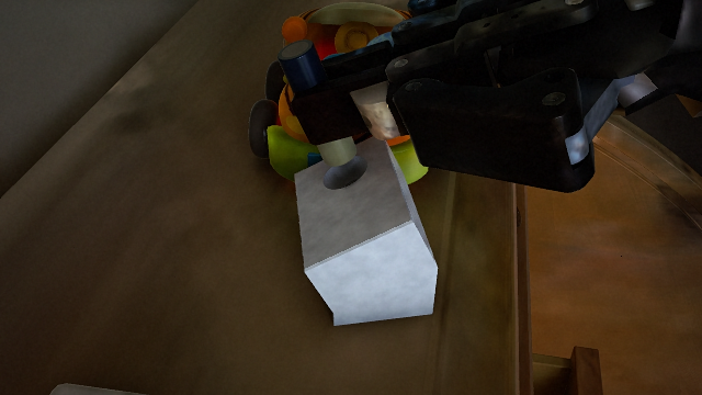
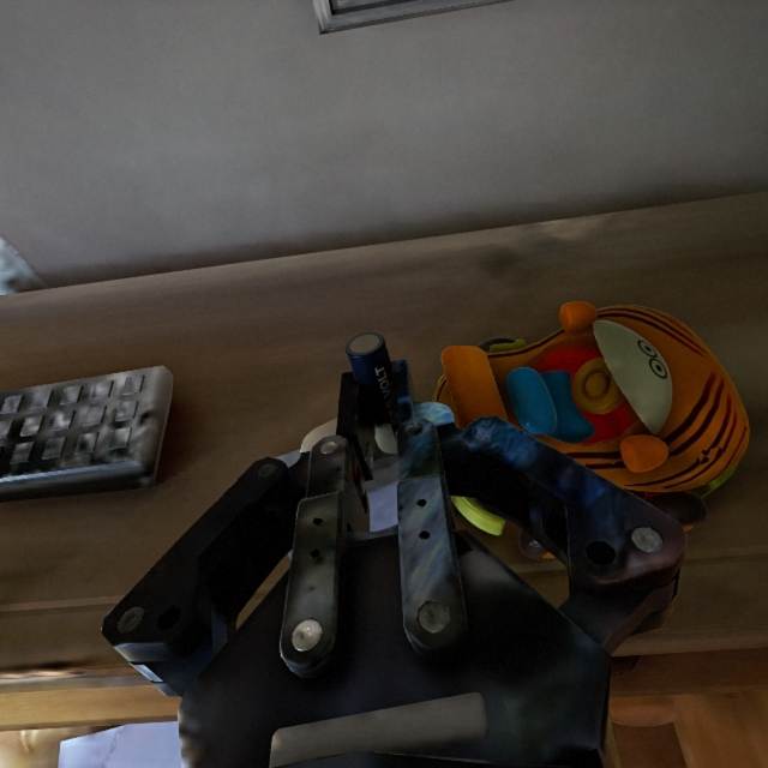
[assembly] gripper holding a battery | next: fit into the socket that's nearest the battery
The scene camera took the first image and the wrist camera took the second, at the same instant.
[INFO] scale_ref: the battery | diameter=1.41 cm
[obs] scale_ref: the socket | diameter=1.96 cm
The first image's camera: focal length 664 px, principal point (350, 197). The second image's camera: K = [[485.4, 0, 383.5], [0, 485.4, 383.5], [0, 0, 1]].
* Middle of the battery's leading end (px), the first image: (341, 158)
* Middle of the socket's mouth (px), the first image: (345, 172)
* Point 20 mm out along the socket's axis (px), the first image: (322, 133)
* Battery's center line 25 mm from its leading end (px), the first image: (319, 107)
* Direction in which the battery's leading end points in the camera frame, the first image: [0.32, 0.73, 0.60]
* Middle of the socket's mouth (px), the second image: (380, 452)
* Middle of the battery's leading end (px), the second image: (395, 442)
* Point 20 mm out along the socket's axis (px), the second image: (368, 414)
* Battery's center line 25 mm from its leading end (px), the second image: (381, 397)
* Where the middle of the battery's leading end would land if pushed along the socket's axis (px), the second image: (396, 447)
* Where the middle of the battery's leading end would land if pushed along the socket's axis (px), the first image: (344, 162)
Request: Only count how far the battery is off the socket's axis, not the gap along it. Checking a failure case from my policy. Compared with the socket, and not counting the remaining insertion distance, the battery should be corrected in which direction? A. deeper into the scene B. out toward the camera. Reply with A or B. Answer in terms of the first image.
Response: B
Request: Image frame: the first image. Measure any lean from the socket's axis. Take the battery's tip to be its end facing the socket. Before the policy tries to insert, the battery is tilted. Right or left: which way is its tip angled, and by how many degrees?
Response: Left, 5.6 degrees
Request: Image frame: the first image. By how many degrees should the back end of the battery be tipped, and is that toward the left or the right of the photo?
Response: 5.6°, toward the left.
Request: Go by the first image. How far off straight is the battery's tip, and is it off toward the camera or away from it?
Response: 3.5°, away from the camera
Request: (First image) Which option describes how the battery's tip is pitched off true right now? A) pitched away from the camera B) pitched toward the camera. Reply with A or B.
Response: A
